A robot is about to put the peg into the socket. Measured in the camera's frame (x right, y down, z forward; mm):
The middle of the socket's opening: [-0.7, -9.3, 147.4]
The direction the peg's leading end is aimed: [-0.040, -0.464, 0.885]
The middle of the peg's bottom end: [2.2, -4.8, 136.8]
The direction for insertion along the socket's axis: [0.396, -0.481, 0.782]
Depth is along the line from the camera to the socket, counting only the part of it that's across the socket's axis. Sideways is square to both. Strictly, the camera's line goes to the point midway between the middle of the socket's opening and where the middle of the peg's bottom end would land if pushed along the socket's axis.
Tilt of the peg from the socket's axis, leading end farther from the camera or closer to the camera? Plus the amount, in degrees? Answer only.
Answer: farther, 19 deg
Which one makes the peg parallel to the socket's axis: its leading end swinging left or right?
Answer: right
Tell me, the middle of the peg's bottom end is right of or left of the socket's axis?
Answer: right
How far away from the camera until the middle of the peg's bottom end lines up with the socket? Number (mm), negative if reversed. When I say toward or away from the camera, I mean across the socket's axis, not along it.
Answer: +5.6
